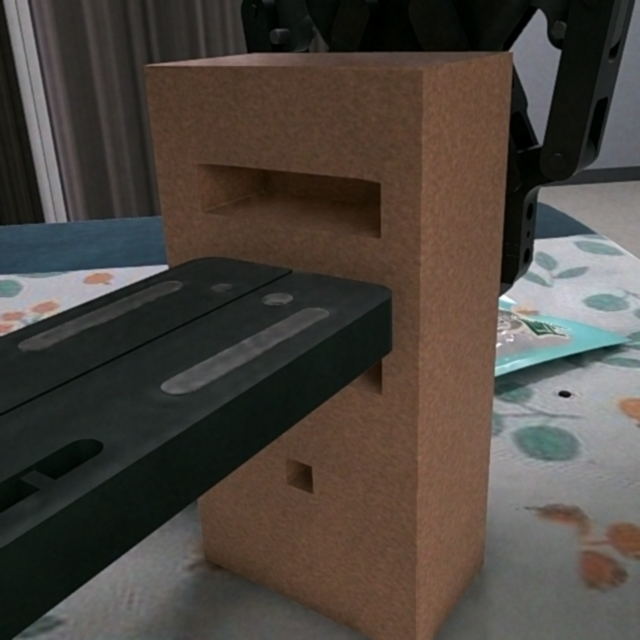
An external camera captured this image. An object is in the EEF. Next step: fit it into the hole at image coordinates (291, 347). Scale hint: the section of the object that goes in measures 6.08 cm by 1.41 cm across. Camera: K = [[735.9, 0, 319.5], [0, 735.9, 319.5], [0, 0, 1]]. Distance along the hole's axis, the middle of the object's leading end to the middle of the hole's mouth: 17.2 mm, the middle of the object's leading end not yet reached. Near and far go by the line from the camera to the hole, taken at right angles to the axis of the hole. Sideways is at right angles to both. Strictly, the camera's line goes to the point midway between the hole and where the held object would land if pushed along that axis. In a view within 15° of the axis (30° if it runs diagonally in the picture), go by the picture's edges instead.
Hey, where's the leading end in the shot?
(297, 295)
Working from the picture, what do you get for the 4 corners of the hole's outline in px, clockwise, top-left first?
(211, 305), (381, 346), (382, 395), (215, 348)
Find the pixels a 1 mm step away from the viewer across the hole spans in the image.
2.4
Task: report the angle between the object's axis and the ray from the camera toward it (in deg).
42 degrees
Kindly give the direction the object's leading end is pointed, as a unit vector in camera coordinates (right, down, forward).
[0.57, -0.34, 0.75]
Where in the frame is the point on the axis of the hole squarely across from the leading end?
(254, 370)
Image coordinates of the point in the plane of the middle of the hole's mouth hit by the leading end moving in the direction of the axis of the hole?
(335, 275)
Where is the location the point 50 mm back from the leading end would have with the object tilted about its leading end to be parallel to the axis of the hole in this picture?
(151, 373)
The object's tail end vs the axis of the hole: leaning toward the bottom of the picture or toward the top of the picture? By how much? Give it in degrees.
0 degrees
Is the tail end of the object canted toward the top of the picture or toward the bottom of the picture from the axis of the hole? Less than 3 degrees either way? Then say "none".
none
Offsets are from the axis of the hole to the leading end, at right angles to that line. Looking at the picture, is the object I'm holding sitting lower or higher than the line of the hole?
higher
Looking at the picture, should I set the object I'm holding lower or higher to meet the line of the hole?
lower
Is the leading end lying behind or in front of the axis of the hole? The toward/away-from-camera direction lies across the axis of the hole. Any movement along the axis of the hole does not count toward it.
In front
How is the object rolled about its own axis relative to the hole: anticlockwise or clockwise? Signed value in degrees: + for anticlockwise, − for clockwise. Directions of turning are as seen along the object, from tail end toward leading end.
+1
